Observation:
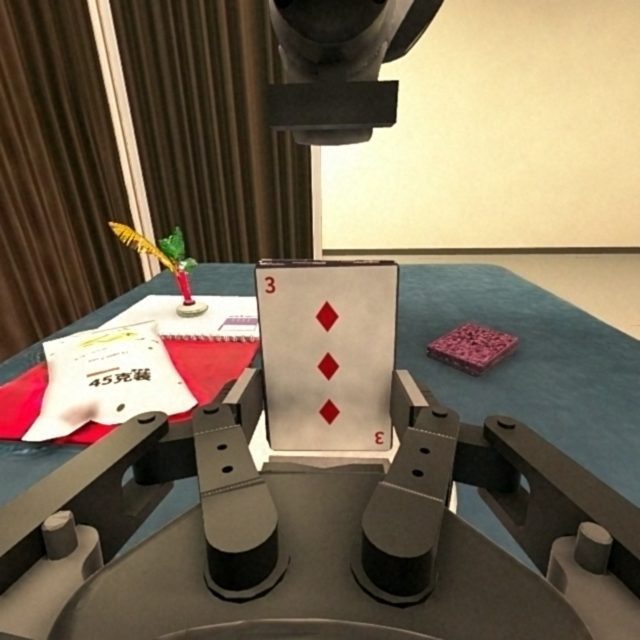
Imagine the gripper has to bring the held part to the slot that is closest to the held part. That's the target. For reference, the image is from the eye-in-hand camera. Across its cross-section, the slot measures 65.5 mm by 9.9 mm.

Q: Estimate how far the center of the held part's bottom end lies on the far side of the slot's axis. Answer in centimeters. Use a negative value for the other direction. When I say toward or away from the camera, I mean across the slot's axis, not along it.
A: -0.36
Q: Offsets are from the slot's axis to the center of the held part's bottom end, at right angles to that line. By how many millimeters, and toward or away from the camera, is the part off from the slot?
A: 3.6 mm toward the camera.
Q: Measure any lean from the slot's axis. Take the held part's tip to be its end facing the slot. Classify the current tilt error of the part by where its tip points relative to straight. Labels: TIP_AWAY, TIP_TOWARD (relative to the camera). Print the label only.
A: TIP_TOWARD
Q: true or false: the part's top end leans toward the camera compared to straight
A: false
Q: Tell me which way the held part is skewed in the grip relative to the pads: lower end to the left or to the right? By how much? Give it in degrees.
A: right, 1 deg
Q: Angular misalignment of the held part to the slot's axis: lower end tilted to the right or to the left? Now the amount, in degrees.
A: 0 deg
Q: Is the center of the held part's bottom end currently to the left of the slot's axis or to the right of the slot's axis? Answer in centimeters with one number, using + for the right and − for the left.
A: -0.05
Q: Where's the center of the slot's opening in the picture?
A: (329, 464)
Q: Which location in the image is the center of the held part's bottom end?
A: (328, 447)
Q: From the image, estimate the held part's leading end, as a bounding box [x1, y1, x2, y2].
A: [269, 443, 390, 452]
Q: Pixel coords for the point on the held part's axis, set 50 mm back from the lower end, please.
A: (327, 353)
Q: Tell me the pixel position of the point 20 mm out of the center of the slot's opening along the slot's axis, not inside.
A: (329, 433)
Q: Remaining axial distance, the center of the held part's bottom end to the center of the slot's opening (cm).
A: 1.43 cm
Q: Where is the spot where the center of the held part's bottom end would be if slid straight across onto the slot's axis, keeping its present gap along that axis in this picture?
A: (329, 442)
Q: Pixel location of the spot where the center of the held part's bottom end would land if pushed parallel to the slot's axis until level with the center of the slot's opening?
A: (328, 469)
